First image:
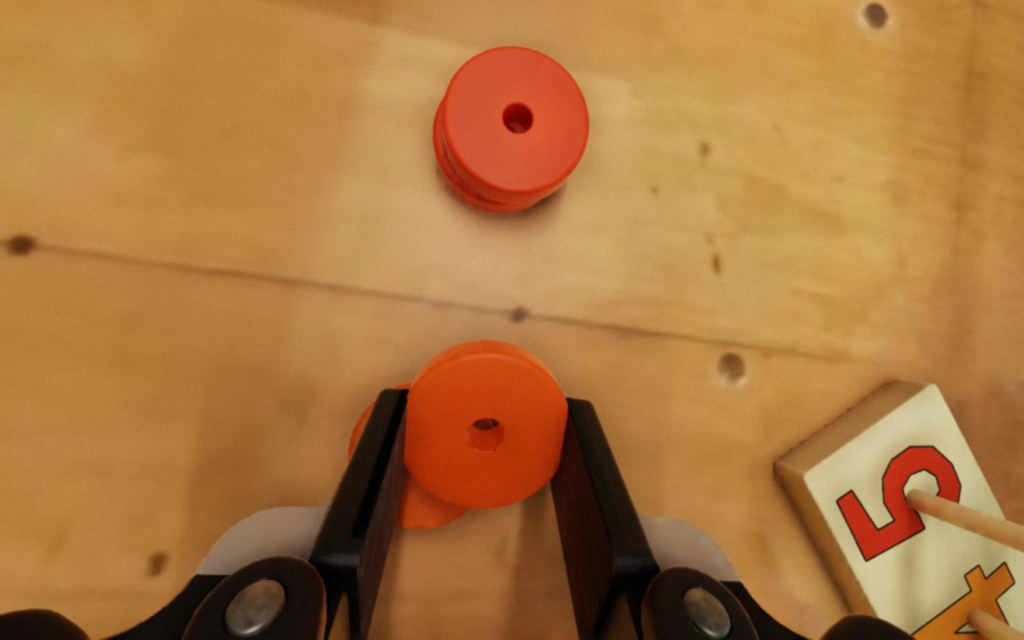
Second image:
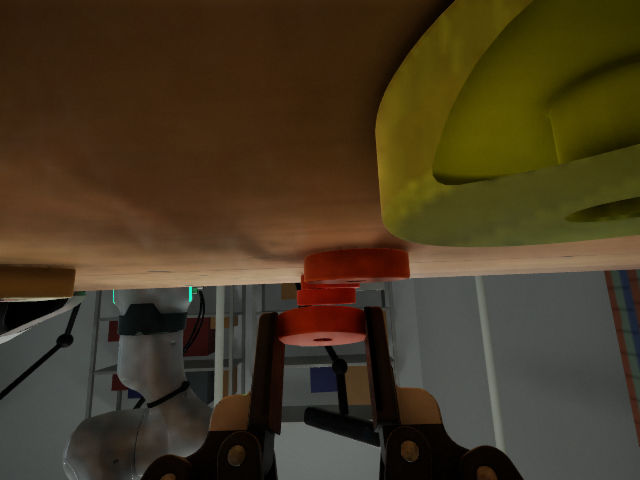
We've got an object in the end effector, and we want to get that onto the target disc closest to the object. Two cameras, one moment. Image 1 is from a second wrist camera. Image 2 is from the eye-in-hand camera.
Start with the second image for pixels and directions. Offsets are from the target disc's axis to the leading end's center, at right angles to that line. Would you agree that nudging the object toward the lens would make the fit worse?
No
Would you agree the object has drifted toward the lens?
No
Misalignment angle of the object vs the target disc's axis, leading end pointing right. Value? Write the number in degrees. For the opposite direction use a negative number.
-1
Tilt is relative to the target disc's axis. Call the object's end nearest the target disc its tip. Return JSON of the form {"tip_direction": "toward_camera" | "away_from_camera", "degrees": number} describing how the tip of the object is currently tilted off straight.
{"tip_direction": "away_from_camera", "degrees": 15}
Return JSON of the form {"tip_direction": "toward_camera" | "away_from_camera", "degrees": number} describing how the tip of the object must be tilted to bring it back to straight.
{"tip_direction": "toward_camera", "degrees": 15}
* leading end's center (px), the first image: (485, 414)
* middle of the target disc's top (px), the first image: (423, 455)
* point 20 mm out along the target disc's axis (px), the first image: (414, 487)
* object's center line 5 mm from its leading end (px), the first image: (485, 425)
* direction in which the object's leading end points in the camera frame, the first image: [-0.09, -0.23, 0.97]
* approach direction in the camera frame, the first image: [-0.13, 0.03, 0.99]
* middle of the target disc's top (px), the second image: (356, 281)
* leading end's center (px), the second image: (322, 316)
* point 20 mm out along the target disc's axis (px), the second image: (359, 338)
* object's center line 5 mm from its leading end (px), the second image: (322, 328)
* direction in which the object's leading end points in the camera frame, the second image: [-0.03, -0.90, 0.44]
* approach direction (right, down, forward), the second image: [-0.04, -0.98, 0.18]
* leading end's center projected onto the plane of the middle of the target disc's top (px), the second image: (321, 284)
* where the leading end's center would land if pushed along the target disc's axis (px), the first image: (482, 404)
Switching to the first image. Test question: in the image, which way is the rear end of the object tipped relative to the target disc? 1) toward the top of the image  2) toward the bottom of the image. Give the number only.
2
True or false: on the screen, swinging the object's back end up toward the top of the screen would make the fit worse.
False
